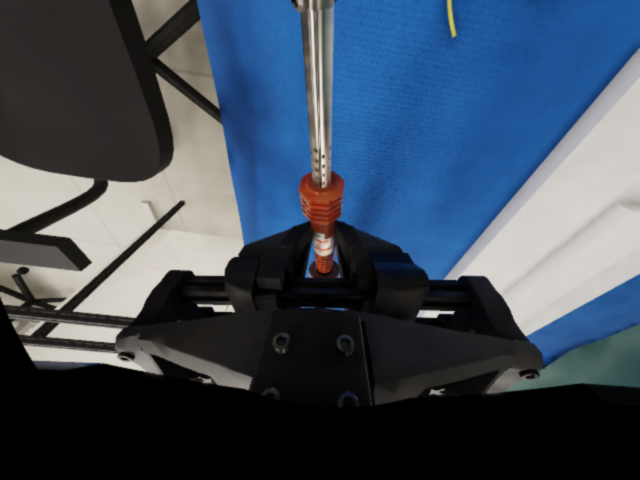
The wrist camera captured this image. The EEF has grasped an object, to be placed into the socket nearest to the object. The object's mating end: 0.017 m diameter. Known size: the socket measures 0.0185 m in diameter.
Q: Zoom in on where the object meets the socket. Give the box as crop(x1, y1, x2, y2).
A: crop(260, 210, 360, 310)
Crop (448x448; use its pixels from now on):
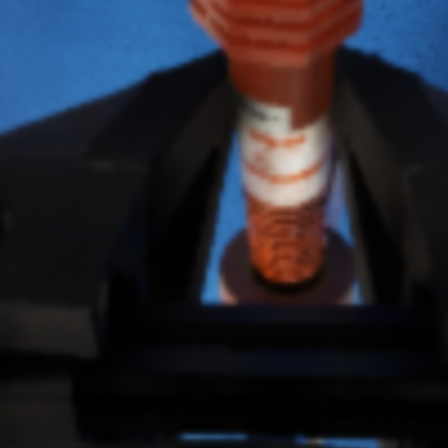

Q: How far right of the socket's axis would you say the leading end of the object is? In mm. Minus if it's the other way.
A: 0.1

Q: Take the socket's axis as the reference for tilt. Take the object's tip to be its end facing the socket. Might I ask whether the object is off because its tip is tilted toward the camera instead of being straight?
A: No

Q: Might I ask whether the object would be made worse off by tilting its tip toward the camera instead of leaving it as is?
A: No
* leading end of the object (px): (287, 249)
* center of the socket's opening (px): (287, 264)
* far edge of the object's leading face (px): (287, 216)
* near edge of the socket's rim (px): (287, 295)
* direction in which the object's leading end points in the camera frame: [0.03, 0.53, 0.85]
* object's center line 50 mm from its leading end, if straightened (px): (286, 76)
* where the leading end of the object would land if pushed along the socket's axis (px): (287, 262)
